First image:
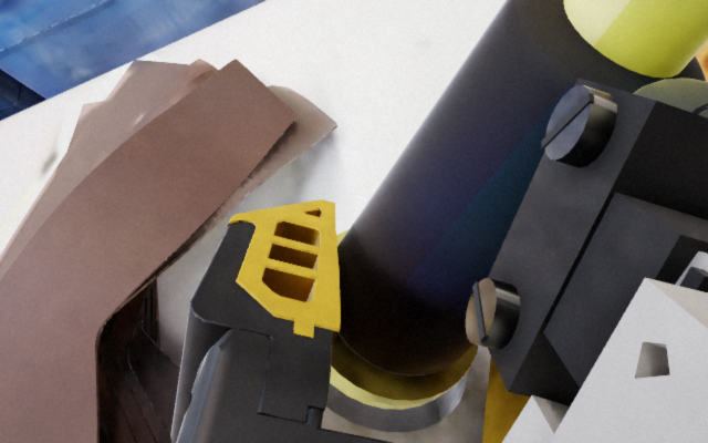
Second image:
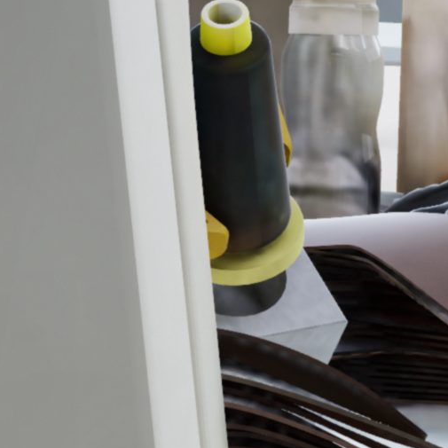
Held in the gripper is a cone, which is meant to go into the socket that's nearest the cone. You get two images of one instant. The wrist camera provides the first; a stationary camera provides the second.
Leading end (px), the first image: (385, 315)
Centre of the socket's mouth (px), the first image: (381, 351)
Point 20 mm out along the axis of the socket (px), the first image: (395, 311)
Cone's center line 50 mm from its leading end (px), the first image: (450, 237)
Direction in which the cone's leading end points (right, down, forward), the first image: [-0.29, 0.54, 0.79]
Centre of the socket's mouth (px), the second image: (221, 264)
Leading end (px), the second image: (236, 238)
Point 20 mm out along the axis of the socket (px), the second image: (233, 234)
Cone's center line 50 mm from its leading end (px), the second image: (231, 153)
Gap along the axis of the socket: 16.2 mm
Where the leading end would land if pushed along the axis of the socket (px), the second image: (225, 262)
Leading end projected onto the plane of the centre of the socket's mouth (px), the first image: (374, 347)
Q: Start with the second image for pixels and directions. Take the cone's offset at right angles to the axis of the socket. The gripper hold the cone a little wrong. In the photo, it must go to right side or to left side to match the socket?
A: Left side
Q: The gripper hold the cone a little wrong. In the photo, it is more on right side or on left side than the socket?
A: Right side
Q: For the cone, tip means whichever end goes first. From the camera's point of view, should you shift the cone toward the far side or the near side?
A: The near side
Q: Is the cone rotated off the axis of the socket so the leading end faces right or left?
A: Right
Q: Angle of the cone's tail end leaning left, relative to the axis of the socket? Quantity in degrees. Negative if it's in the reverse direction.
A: 19
